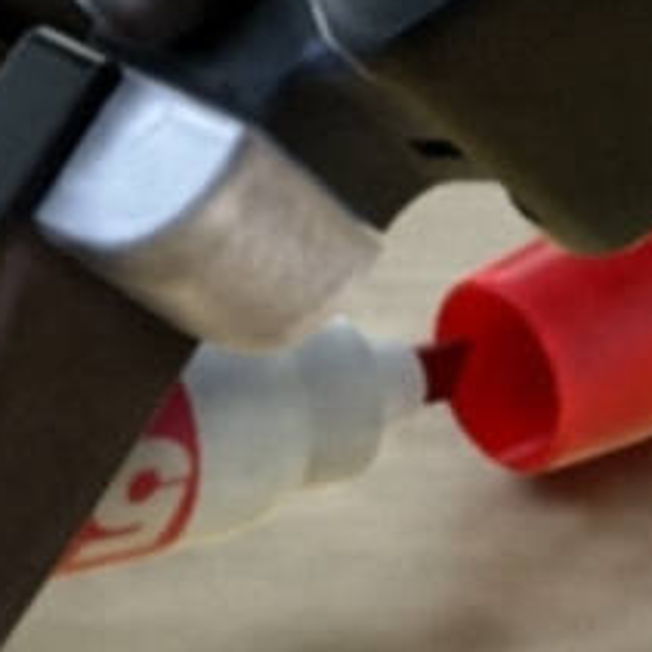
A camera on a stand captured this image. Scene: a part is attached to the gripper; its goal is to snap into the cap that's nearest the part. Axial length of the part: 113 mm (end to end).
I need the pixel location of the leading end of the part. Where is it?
(463, 355)

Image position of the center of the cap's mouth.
(498, 376)

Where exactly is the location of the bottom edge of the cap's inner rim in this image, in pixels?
(535, 463)

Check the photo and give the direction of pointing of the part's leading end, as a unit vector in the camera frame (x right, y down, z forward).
[0.75, -0.12, 0.65]

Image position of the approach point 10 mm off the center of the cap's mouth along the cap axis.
(396, 420)

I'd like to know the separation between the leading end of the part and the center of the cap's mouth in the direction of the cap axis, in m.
0.0022 m

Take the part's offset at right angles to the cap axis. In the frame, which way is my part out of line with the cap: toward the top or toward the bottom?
top

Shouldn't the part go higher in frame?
No

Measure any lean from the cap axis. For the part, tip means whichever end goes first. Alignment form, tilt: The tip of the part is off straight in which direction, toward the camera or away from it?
The tip is off straight by 4° away from the camera.

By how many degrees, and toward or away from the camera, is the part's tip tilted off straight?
4 degrees, away from the camera.

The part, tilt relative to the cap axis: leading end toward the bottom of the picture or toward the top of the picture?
Down

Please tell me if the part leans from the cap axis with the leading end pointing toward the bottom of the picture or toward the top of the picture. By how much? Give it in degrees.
Down, 9 deg
